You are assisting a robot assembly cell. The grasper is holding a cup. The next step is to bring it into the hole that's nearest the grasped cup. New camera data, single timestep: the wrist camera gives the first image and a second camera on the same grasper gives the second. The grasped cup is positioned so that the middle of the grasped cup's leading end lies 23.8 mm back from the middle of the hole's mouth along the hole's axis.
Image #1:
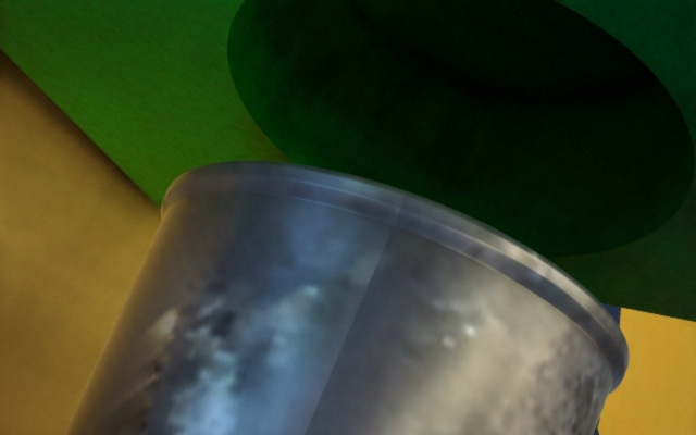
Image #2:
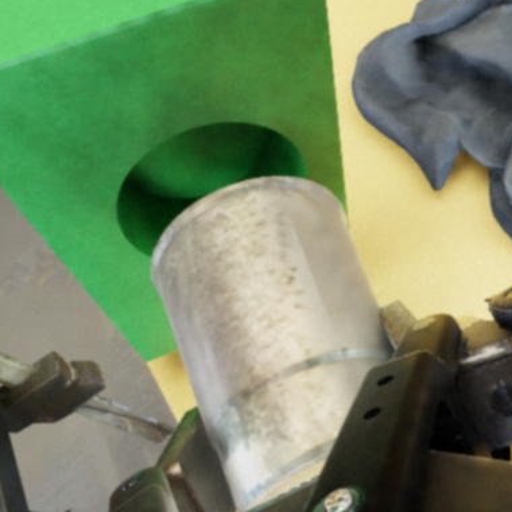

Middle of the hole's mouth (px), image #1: (439, 137)
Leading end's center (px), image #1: (382, 292)
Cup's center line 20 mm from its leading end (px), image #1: (329, 426)
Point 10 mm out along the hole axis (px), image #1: (416, 192)
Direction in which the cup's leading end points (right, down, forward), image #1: [0.36, -0.84, 0.41]
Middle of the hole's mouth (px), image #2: (216, 201)
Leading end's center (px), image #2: (252, 252)
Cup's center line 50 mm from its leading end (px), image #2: (307, 396)
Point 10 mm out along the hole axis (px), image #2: (223, 223)
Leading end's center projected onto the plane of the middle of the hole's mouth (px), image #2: (232, 199)
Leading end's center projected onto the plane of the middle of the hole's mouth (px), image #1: (437, 158)

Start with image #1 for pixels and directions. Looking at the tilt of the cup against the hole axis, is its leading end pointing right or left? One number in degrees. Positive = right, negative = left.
-1

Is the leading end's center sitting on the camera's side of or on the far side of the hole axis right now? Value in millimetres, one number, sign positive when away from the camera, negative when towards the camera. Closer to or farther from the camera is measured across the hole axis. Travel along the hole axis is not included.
+6

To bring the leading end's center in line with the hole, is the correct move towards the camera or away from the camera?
Towards

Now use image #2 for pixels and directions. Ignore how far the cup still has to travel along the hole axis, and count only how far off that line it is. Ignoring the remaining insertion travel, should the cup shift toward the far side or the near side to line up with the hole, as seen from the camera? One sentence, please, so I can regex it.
It should shift toward the near side.

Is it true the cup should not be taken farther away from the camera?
Yes
